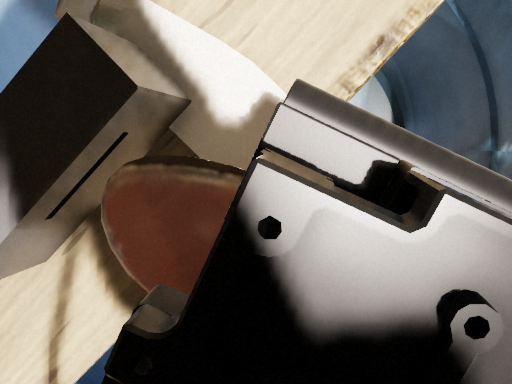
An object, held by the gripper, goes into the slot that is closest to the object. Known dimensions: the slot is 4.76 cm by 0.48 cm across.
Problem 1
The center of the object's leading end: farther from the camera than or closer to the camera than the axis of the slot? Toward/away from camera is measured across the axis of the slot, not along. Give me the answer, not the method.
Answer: closer
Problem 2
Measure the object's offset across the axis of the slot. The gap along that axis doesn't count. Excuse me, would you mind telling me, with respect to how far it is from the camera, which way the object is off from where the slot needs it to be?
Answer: Too near the camera
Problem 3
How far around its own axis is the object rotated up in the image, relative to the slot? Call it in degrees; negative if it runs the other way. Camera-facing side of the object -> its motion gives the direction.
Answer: -1
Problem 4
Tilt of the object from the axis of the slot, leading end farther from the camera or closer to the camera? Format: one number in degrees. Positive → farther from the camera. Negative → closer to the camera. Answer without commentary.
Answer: 8
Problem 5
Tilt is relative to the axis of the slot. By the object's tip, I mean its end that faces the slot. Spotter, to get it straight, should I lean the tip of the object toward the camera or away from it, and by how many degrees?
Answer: Toward the camera, 8°
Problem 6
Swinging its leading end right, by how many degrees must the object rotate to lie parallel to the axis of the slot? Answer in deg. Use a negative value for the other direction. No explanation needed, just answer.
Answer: 15
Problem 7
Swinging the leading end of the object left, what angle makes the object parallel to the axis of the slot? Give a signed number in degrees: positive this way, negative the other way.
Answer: -15
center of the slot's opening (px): (86,176)
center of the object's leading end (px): (106,185)
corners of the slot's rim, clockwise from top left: (123,132), (129,132), (51,218), (44,220)
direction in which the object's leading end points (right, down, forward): [-0.87, -0.49, 0.13]
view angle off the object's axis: 68°
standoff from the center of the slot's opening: 15.1 mm
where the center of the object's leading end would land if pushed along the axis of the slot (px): (75,153)
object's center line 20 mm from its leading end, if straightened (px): (148,230)
